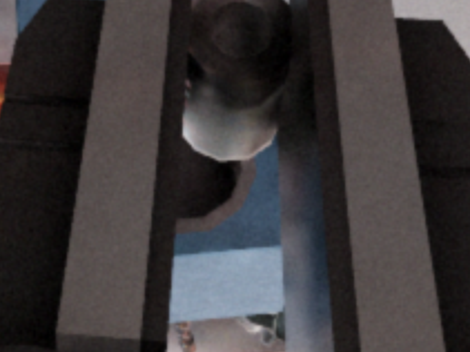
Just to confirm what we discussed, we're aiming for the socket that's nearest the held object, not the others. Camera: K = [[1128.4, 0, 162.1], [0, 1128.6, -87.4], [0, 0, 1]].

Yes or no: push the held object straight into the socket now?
No. Tilt the held object's tail end 4° toward the camera, pivoting on its leading end. Shift the held object 5 mm left and 5 mm away from the camera. Then slide it straight in.
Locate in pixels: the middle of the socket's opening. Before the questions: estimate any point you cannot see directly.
(182, 161)
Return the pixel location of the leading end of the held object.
(226, 118)
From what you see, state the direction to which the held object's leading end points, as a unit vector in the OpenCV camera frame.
[-0.02, 0.60, 0.80]
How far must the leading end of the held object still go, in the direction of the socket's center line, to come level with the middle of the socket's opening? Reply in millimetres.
26 mm
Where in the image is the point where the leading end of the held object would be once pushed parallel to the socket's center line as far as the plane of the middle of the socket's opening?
(218, 204)
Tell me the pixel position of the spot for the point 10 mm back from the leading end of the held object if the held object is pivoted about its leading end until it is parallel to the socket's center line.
(231, 75)
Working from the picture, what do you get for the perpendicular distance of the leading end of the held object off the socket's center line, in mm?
7
